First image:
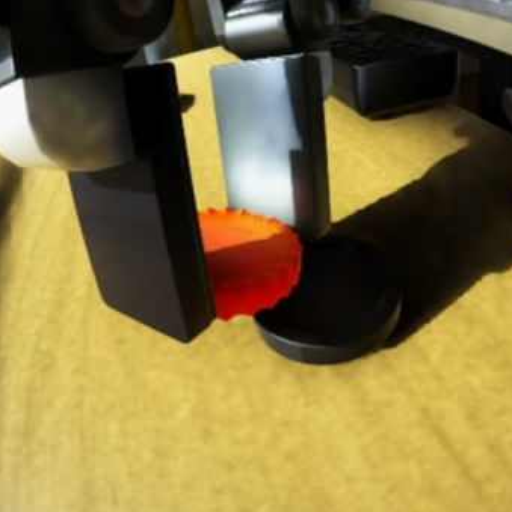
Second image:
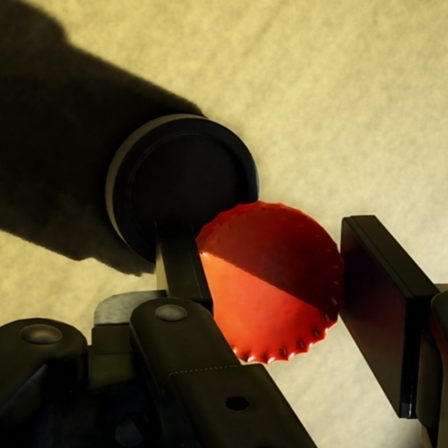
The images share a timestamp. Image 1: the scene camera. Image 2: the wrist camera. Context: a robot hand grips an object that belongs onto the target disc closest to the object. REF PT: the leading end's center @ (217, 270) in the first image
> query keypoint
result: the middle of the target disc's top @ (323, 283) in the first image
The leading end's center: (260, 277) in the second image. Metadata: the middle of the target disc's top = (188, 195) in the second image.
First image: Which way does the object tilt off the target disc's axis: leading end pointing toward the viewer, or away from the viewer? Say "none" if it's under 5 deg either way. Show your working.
If it were straight, the object would be seen about 49° from end-on
It's seen about 57° from end-on
Its back end leans 57 - 49 = 8° away from the viewer, so its leading end points toward the viewer
=> toward
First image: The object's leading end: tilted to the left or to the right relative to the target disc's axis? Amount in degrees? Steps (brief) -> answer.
Leading end at (217, 270)
10 mm back along its center line: (213, 224)
If it were straight, that would be at (203, 230)
The difference has a component of 9.7 px to the right
At about 5.5 px/mm, that's 9.7 / 5.5 = 1.8 mm
Its back end leans asin(1.8 / 10) = 10° that way, so its leading end points to the left
=> left, 10 deg
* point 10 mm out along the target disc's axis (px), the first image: (320, 246)
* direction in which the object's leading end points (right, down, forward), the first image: [0.01, 0.93, 0.38]
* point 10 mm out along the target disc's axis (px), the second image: (205, 207)
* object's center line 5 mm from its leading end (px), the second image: (265, 285)
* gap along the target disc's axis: 8.5 mm
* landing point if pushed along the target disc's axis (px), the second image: (243, 264)
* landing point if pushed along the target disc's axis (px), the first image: (226, 299)
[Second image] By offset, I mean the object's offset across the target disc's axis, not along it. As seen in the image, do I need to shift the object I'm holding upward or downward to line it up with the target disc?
upward
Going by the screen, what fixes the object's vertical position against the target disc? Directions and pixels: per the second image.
Bring it higher
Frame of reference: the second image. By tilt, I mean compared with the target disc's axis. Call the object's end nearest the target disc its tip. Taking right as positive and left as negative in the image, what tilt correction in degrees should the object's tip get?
-13°
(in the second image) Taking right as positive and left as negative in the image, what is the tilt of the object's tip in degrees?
13°
